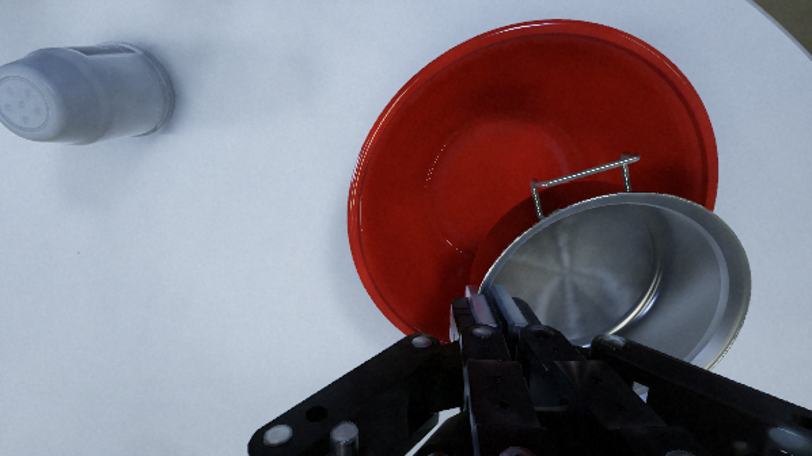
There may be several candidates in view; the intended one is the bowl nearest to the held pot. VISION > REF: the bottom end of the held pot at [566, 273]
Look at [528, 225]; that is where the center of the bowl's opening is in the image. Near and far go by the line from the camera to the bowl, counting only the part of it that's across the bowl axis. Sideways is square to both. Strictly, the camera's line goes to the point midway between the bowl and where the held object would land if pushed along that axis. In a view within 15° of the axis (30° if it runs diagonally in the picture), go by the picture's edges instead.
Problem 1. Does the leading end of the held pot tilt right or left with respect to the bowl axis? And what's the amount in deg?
right, 0.2 degrees

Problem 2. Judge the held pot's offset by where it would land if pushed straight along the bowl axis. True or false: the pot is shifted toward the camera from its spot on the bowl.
False

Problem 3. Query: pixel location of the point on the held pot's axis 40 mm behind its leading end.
[606, 323]

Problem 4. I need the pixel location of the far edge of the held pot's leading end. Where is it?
[613, 330]

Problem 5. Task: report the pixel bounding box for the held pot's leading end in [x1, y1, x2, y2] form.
[473, 183, 662, 347]

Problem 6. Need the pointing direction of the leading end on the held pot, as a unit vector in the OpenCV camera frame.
[0.01, -0.41, 0.91]

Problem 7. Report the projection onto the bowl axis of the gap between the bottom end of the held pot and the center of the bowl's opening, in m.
0.006 m

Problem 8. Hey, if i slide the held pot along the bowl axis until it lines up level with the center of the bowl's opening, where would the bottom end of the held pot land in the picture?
[561, 266]

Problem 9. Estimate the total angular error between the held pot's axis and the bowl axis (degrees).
0.3 degrees
